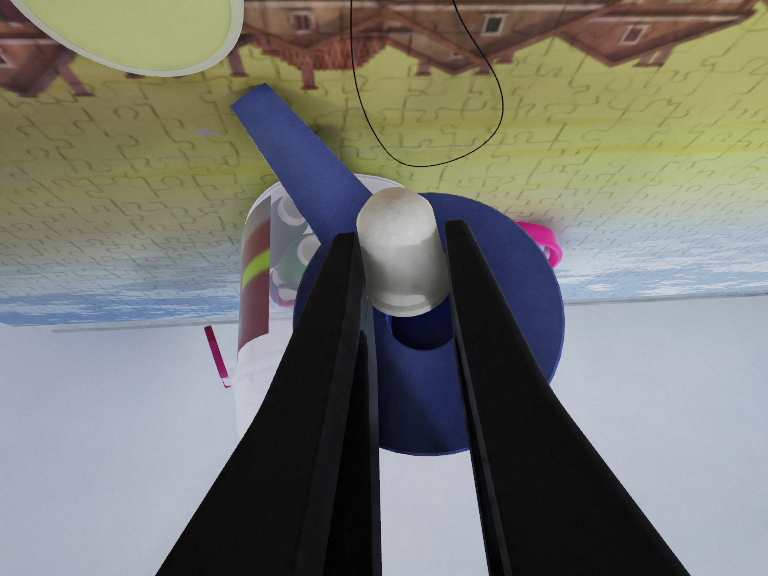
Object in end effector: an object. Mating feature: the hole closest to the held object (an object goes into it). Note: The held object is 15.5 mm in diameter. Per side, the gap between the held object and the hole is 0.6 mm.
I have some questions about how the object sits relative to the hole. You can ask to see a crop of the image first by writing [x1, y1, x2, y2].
[340, 160, 550, 370]
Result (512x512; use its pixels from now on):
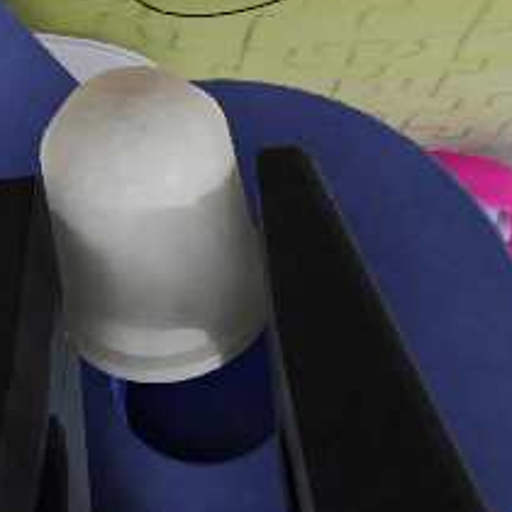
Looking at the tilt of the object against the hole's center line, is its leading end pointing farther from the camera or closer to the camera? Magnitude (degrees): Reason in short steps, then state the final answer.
If it were straight, the object would be seen about 19° from end-on
It's seen about 39° from end-on
Its rear end leans 39 - 19 = 20° farther from the camera, so its leading end points closer to the camera
So: 20 degrees closer
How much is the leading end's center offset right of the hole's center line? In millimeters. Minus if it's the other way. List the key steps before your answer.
Leading end at (165, 291), hole at (203, 371)
Gap along the axis ≈ 23.4 mm
Pushed straight in, it lands at (186, 375)
Its miss has a component of 17.7 px left
Scale that way ≈ 11.13 px/mm
Offset = 17.7 / 11.13 = 1.6 mm
So: -1.6
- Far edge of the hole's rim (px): (184, 285)
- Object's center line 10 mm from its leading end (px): (144, 197)
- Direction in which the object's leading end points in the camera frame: [0.18, 0.60, 0.78]
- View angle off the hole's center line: 15 degrees
